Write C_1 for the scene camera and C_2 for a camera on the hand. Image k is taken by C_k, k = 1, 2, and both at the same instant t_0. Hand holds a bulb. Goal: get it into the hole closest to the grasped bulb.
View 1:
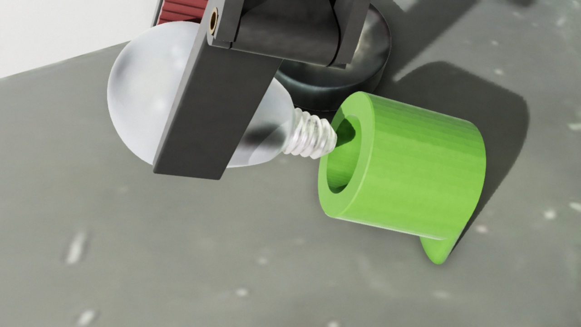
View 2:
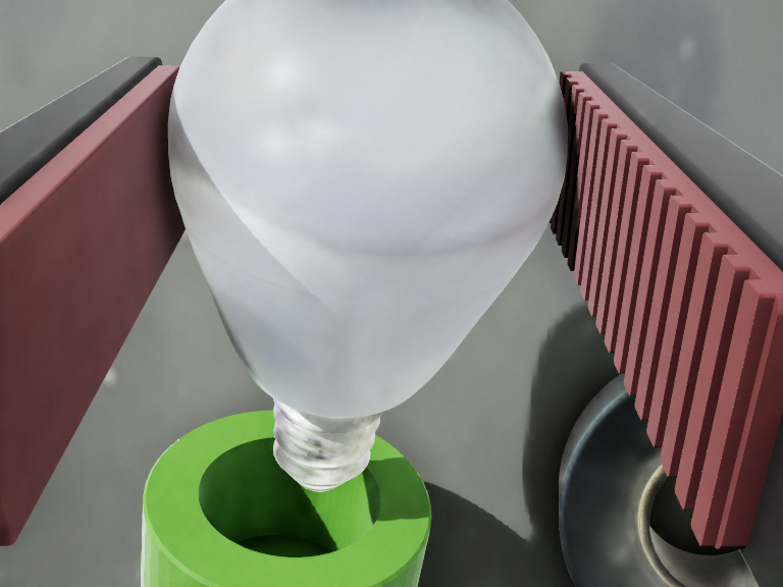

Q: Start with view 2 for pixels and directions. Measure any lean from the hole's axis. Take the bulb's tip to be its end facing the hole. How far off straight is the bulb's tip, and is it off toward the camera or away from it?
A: 3.8°, away from the camera
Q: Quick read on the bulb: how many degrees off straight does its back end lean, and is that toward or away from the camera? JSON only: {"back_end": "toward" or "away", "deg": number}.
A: {"back_end": "toward", "deg": 3.8}
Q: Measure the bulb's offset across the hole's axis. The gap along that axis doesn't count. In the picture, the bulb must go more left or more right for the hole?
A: More left
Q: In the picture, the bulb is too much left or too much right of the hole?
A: Too much right
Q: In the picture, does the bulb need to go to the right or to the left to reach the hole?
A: It needs to go to the left.
